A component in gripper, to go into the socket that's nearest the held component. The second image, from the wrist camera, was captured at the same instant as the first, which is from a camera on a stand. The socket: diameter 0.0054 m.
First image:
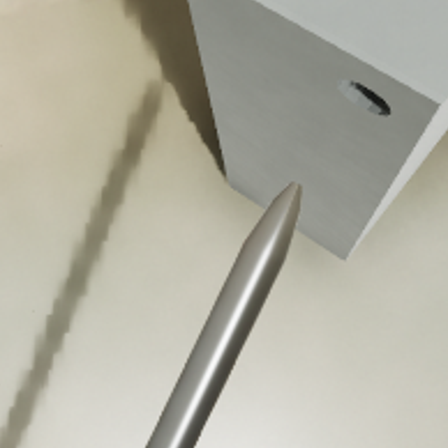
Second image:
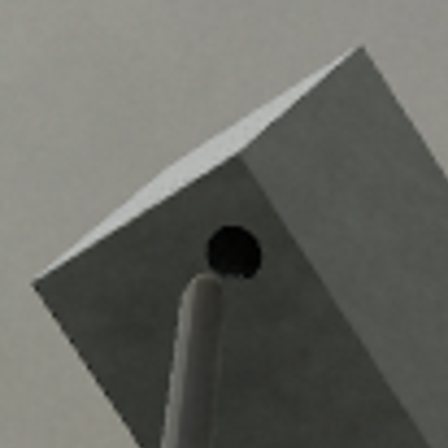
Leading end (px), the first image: (297, 183)
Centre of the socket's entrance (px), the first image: (363, 97)
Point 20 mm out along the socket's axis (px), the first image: (224, 280)
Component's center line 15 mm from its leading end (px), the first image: (223, 334)
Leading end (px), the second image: (205, 280)
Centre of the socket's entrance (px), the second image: (234, 254)
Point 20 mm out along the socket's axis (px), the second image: (173, 311)
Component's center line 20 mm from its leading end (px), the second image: (198, 350)
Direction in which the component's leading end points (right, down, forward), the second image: [0.06, -0.38, 0.92]
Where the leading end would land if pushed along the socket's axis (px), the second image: (233, 253)
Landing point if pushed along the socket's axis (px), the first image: (362, 97)

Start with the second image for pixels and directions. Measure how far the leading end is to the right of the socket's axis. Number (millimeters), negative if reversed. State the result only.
-0.1

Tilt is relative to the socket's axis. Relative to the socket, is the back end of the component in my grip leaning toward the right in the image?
Yes

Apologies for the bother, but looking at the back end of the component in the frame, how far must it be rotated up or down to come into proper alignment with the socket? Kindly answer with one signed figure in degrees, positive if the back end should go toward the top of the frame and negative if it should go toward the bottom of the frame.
+2°

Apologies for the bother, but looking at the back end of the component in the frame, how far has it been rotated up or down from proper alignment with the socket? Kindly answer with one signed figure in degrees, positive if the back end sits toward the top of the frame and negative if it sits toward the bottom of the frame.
-2°
